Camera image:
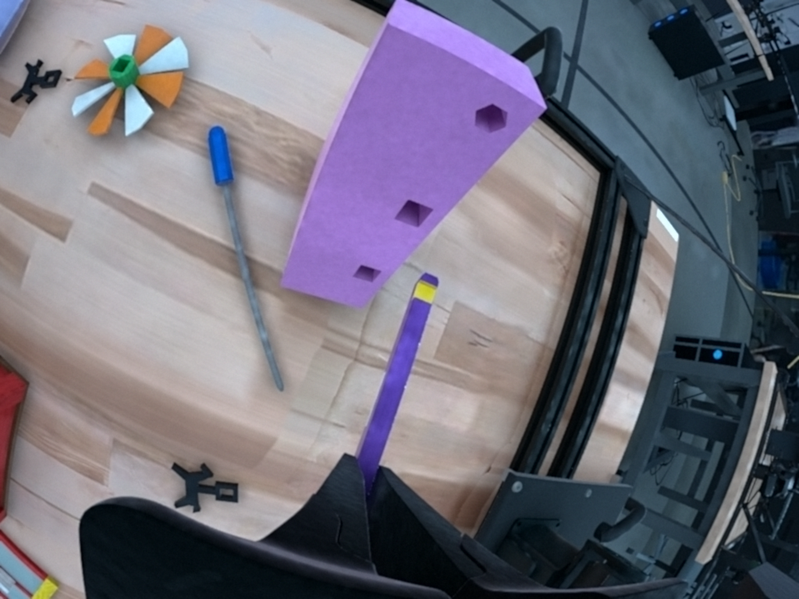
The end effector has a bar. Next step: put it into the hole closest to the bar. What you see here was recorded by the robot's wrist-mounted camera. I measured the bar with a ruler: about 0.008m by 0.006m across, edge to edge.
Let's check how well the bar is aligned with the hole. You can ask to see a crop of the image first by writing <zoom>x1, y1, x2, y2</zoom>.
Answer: <zoom>320, 180, 540, 400</zoom>
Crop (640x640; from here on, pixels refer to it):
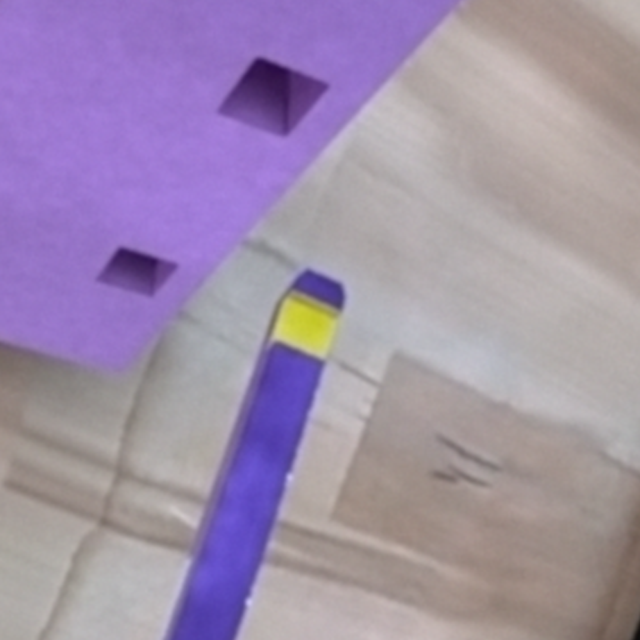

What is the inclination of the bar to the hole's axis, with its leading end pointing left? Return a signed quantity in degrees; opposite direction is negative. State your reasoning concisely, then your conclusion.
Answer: Leading end at (315, 286)
30 mm back along its center line: (232, 533)
If it were straight, that would be at (302, 544)
The difference has a component of 70.8 px left
At about 10.04 px/mm, that's 70.8 / 10.04 = 7.1 mm
Its back end leans asin(7.1 / 30) = 14° that way, so its leading end points right
Final answer: -14

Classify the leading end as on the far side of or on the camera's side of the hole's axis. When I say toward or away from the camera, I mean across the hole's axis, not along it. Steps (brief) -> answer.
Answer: Leading end at (315, 286), hole at (272, 98)
Gap along the axis ≈ 26.7 mm
Pushed straight in, it lands at (322, 106)
Its miss has a component of 4.7 px away from the camera
Scale that way ≈ 5.25 px/mm
Offset = 4.7 / 5.25 = 0.9 mm
Final answer: Far side

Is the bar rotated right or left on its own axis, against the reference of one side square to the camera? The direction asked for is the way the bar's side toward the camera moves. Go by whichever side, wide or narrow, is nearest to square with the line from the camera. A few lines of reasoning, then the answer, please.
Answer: Across its leading end, its midline runs from (292, 276) to (338, 296)
Square to the camera, that would run from (291, 278) to (339, 294)
So it's rolled about 10° right
Final answer: Right

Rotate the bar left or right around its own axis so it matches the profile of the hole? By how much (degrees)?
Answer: 9° right

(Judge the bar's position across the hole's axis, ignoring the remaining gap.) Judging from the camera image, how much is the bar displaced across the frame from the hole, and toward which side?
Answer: 6.4 mm toward the right

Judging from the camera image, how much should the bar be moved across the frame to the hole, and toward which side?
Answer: 6.4 mm toward the left

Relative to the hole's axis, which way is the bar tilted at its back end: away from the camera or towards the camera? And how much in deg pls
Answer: 1° away
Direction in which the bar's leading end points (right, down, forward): [0.31, -0.85, 0.43]
